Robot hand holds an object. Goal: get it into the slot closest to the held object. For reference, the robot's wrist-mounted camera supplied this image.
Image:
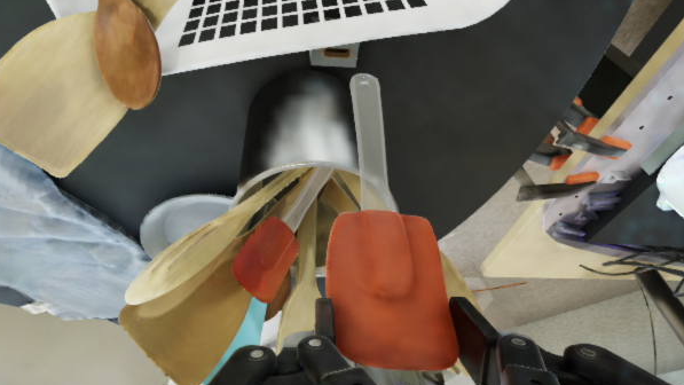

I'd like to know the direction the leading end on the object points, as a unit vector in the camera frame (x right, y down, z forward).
[0.02, -0.76, 0.64]

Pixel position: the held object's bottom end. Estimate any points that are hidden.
x=363, y=75

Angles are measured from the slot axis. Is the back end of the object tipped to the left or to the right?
left

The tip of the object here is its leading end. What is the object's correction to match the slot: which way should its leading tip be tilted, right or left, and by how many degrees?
Left, 4 degrees

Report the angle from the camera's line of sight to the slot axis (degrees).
24°

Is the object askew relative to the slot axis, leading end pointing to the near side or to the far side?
far side

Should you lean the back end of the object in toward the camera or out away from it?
away

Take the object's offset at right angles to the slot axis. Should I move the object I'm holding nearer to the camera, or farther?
I should move it nearer.

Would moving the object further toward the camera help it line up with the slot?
Yes

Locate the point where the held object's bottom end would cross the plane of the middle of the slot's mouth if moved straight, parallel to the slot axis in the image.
x=357, y=56

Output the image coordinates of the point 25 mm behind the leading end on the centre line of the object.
x=365, y=90

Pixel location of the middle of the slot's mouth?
x=337, y=53
